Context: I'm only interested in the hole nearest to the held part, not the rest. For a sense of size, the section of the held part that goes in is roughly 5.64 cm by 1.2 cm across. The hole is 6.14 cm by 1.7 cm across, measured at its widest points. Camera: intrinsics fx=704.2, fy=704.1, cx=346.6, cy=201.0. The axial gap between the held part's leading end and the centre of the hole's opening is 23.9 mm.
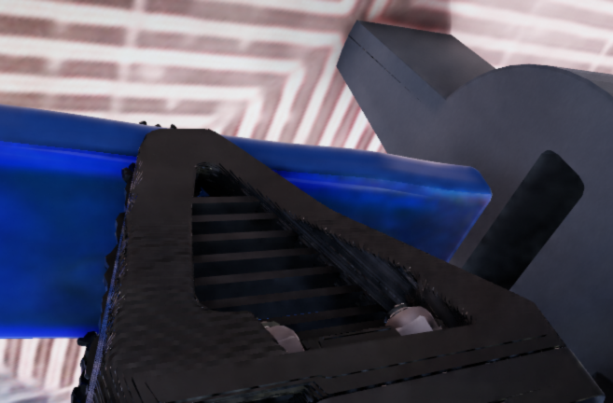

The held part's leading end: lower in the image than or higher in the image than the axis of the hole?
Lower

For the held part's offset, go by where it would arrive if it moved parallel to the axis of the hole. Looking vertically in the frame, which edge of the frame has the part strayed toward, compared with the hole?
The bottom edge

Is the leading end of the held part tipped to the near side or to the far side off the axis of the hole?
Near side

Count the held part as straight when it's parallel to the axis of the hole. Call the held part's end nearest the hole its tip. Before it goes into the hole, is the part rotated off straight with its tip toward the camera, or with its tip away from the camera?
It's rotated with its tip toward the camera.

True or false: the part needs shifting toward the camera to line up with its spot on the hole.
True

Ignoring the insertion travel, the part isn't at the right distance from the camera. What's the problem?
It's too far from the camera.

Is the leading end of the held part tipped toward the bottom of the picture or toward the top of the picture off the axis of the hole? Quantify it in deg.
Down, 7 degrees

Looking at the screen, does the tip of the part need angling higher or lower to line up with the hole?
Higher

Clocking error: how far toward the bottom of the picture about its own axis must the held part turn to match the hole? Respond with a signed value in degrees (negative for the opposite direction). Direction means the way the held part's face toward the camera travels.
0

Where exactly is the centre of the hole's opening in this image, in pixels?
(507,247)

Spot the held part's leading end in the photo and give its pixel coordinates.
(438,255)

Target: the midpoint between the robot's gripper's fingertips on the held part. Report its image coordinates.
(150,224)

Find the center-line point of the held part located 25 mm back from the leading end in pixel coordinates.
(357,251)

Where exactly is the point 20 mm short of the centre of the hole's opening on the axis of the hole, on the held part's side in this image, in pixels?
(456,251)

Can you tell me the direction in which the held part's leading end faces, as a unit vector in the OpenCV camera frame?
[0.88, 0.08, 0.47]

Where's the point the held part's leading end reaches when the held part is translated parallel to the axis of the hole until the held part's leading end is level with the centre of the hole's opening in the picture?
(500,250)

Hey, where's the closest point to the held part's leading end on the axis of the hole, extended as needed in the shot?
(446,252)
